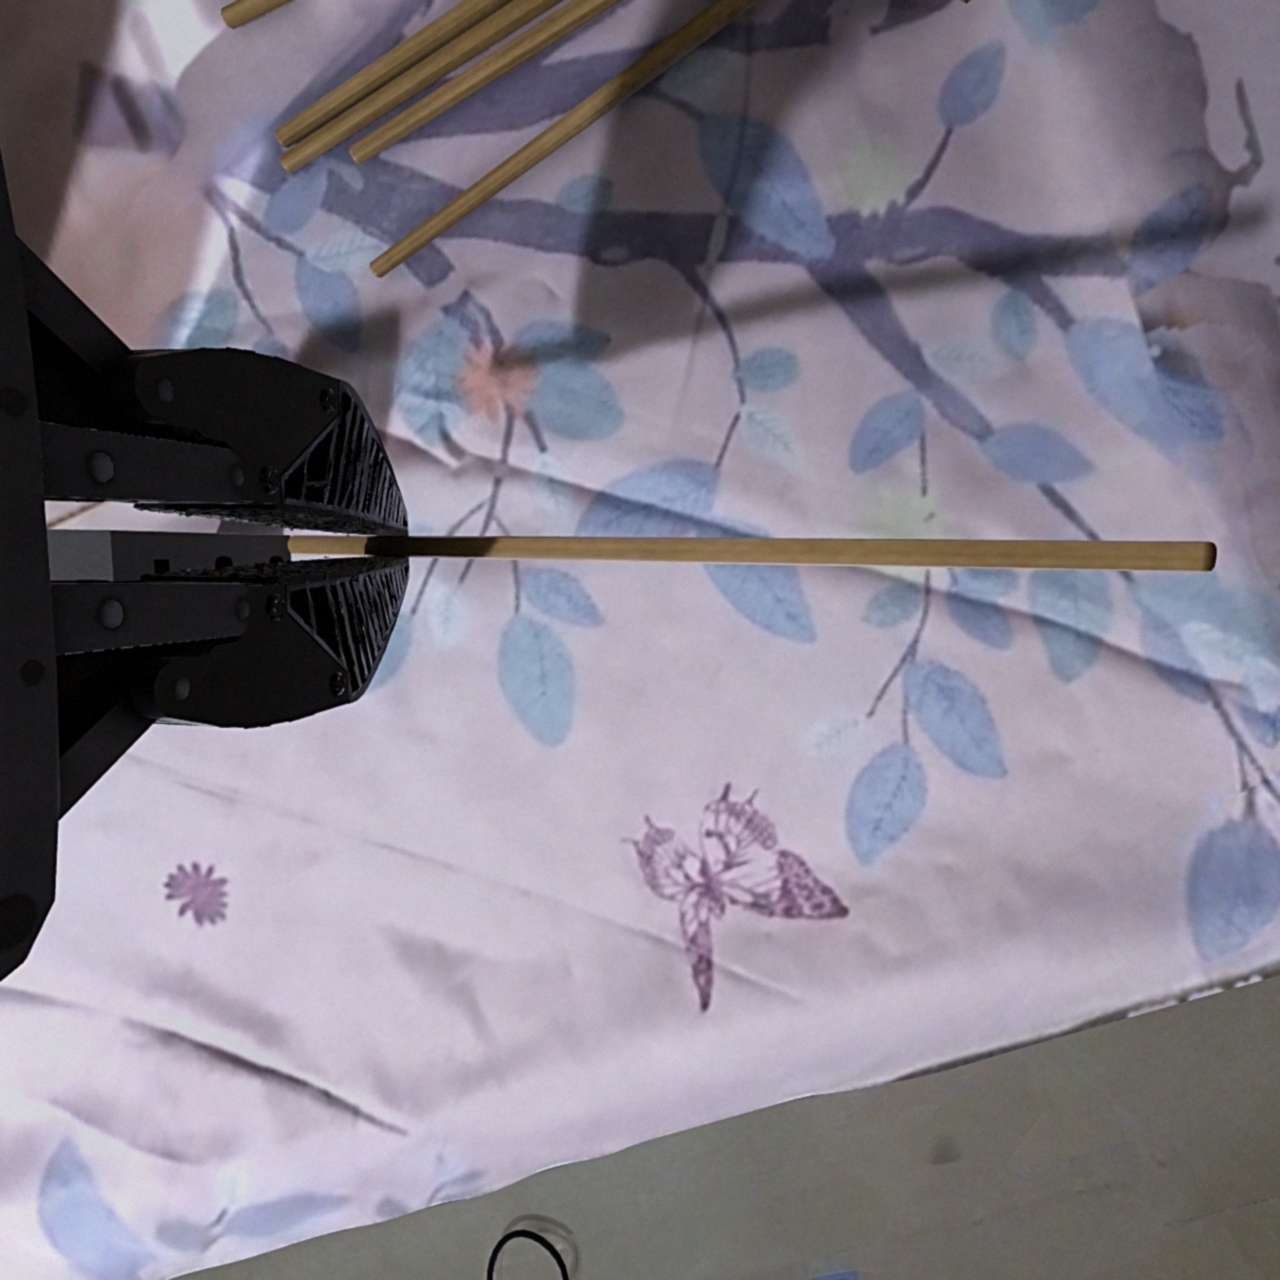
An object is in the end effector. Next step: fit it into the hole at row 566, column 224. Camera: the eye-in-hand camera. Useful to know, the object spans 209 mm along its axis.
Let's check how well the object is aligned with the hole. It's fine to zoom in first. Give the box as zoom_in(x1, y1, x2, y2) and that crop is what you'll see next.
zoom_in(140, 410, 410, 680)
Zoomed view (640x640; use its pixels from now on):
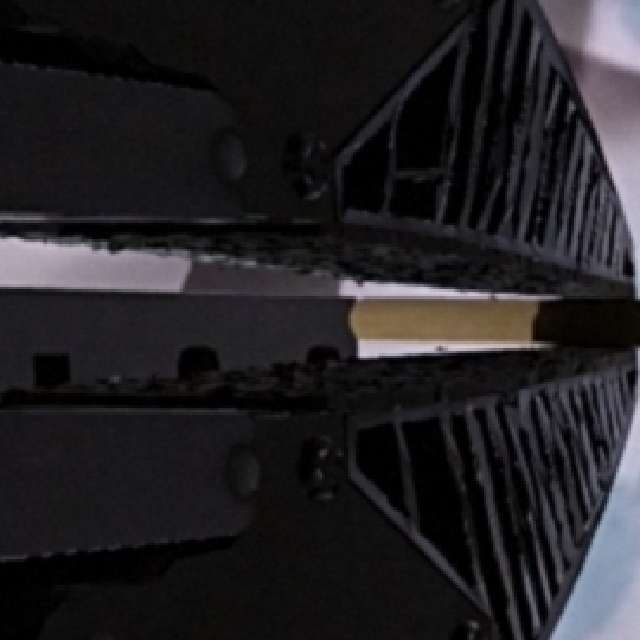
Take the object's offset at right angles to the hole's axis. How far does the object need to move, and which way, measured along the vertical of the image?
6.3 mm toward the bottom
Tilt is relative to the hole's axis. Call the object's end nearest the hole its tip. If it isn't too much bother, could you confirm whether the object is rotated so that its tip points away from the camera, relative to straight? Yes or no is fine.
No
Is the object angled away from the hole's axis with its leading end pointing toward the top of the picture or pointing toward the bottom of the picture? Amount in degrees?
0 degrees
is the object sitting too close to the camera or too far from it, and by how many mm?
too close to the camera, 6.5 mm
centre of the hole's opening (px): (199,371)
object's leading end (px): (361,320)
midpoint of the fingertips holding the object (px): (596,323)
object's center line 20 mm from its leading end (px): (516,322)
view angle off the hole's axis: 43 degrees
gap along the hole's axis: 30.9 mm
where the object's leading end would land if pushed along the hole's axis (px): (151,316)
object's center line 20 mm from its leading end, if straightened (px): (509,322)
